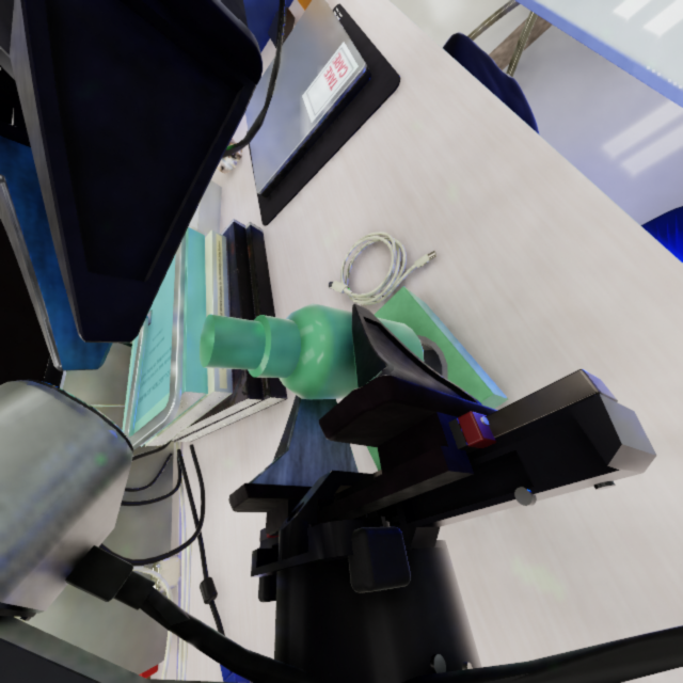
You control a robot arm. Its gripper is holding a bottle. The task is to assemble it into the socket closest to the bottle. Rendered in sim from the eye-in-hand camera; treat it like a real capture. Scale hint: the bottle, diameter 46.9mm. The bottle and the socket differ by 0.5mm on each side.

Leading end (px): (393, 359)
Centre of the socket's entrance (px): (408, 372)
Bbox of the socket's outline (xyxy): [379, 339, 442, 407]
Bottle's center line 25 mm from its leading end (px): (365, 356)
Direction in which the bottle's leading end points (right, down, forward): [0.77, 0.11, 0.62]
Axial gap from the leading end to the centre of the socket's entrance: 25.1 mm
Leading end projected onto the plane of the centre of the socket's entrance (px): (411, 366)
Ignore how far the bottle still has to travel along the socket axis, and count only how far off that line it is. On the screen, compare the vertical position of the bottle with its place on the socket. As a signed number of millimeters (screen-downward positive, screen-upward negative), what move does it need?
+5.3 mm
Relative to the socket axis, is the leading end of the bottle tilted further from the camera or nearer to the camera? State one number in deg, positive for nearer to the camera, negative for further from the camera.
8.7
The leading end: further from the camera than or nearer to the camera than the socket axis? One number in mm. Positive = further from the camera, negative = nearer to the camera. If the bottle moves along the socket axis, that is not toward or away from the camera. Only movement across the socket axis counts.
-0.8
